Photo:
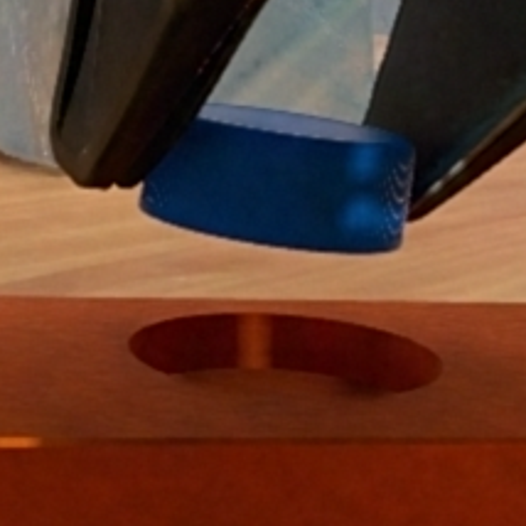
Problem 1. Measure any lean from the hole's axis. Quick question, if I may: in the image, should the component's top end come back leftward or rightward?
It should come back 4.5° leftward.

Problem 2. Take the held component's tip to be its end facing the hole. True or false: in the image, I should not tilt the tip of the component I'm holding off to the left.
True

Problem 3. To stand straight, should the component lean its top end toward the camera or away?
toward

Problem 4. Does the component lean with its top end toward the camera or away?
away

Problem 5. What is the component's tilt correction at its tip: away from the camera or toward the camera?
The tip needs 2.4° away from the camera.

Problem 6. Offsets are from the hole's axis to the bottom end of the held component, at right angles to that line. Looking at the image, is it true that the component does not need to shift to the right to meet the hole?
No
